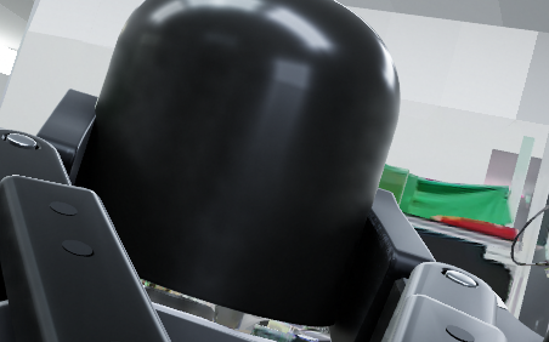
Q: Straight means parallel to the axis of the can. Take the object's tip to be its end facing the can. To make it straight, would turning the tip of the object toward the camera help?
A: Yes
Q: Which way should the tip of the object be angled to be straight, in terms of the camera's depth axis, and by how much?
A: Toward the camera, 8°
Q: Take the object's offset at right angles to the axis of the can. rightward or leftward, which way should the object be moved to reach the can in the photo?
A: leftward
